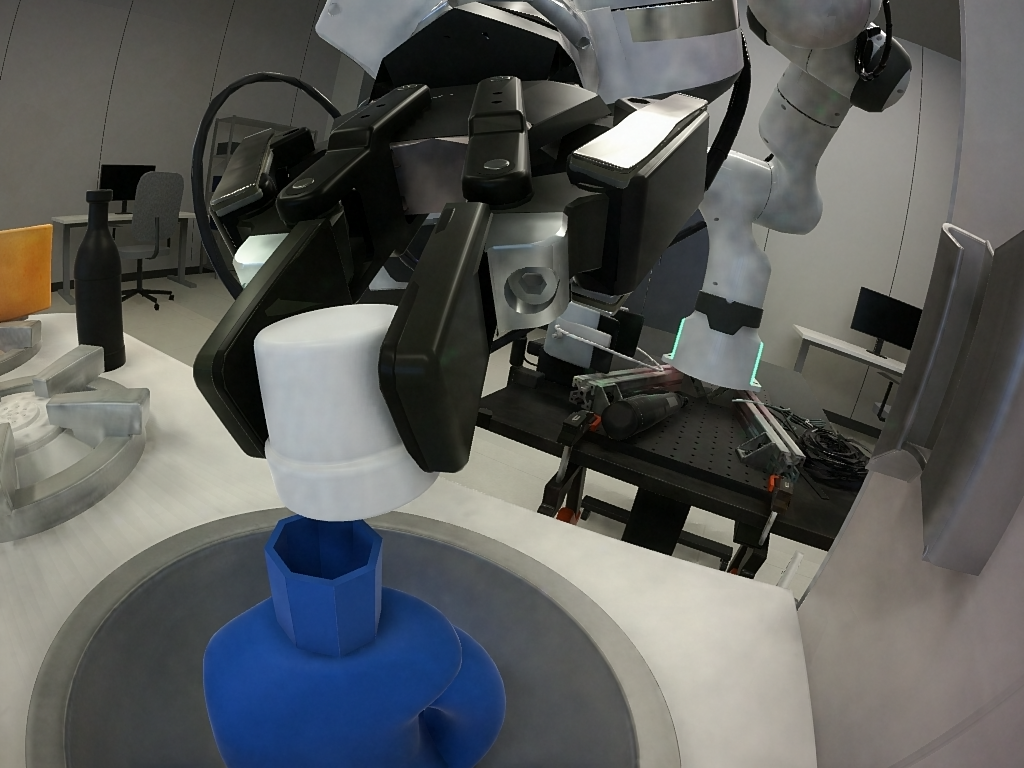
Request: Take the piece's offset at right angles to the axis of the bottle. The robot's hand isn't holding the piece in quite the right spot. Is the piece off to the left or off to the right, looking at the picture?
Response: It's off to the right.

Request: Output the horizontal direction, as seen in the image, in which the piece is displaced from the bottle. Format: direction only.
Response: right

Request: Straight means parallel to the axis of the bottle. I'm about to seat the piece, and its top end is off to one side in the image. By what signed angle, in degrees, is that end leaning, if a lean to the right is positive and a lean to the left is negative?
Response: -13°

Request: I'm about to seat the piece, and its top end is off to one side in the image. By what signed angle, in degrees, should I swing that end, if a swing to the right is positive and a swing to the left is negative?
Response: 13°
